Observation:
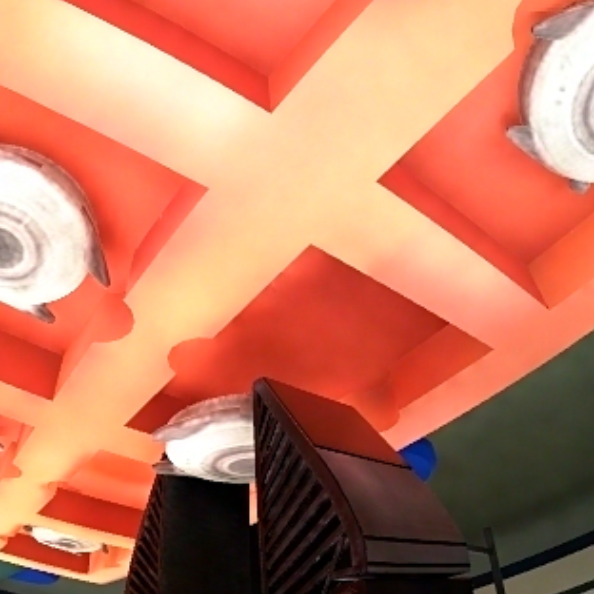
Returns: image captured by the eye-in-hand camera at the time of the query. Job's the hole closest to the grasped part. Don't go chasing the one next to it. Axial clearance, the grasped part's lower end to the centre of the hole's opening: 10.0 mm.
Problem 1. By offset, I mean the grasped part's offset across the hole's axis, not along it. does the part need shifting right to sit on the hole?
yes
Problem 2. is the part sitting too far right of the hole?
no
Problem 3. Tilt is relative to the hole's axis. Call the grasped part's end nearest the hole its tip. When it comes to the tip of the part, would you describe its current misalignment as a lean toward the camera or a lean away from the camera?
Toward
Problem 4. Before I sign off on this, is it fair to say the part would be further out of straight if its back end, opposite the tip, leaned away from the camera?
Yes
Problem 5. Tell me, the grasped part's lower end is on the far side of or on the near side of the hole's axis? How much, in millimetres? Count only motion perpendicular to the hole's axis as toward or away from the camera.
0.4 mm to the near side
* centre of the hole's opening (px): (297,392)
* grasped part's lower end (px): (251,427)
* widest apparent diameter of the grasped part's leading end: 168 px
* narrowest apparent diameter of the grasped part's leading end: 68 px
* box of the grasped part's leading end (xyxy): [167, 387, 334, 456]
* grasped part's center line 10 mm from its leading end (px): (252,464)
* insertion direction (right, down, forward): [-0.04, -0.72, 0.69]
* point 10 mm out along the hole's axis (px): (300,425)
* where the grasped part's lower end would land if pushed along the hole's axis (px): (250,393)
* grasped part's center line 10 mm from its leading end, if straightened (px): (251,463)
